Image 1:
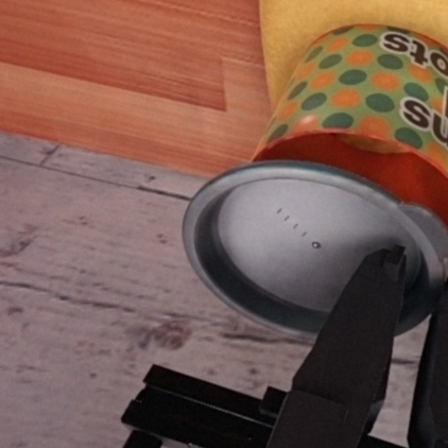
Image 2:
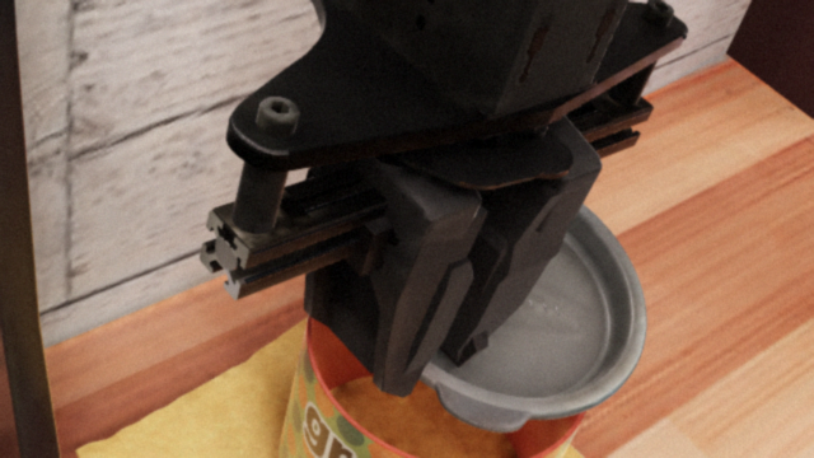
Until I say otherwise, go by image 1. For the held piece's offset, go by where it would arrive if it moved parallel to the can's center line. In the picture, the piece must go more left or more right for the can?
More right

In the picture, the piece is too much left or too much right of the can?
Too much left

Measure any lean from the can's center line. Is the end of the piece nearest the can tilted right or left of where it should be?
right

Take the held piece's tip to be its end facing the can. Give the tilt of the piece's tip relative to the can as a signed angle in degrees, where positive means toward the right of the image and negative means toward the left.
+2°

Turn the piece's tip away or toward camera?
toward
